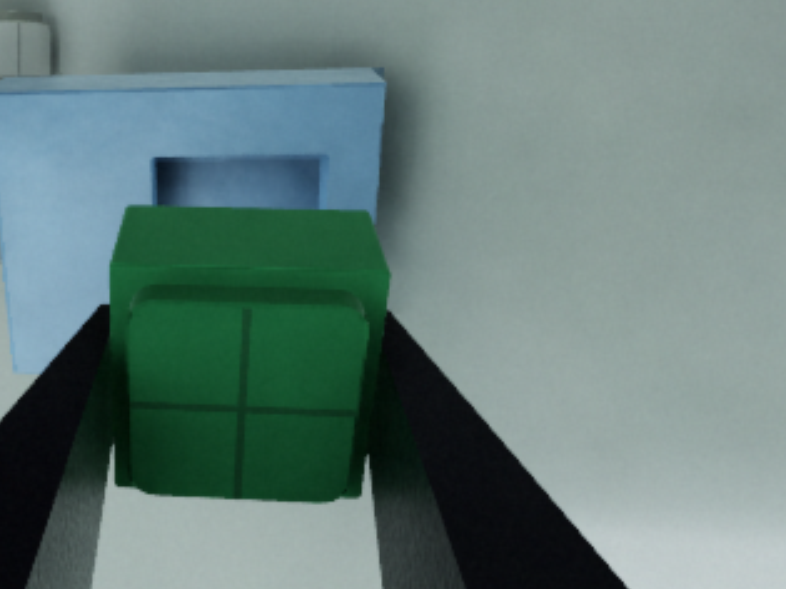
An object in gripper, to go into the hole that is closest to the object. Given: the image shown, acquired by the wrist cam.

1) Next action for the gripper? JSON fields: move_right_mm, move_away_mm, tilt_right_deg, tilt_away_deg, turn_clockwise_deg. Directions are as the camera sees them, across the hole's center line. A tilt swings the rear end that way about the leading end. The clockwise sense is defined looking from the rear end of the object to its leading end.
{"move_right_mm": 0.4, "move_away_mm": 9.5, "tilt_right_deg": 1, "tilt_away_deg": -4, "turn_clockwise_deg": -2}
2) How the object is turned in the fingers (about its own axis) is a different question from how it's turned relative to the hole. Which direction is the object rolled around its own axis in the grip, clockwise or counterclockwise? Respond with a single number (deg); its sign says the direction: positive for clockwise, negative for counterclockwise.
0.6
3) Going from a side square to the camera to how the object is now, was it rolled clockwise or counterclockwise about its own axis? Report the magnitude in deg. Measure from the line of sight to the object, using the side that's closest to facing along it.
Clockwise, 3.3 deg
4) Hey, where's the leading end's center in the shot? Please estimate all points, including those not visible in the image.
(241, 317)
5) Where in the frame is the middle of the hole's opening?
(238, 241)
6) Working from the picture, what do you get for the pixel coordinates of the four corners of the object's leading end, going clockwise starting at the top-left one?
(124, 204), (370, 210), (346, 418), (128, 409)
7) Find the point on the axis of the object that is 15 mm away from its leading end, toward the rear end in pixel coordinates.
(241, 371)
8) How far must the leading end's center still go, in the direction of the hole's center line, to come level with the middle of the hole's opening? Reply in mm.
63 mm
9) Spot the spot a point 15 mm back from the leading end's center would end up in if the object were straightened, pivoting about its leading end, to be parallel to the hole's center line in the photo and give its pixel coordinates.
(243, 363)
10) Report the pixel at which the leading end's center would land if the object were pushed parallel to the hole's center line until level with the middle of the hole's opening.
(233, 195)
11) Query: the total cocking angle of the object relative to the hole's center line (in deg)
4.0 deg
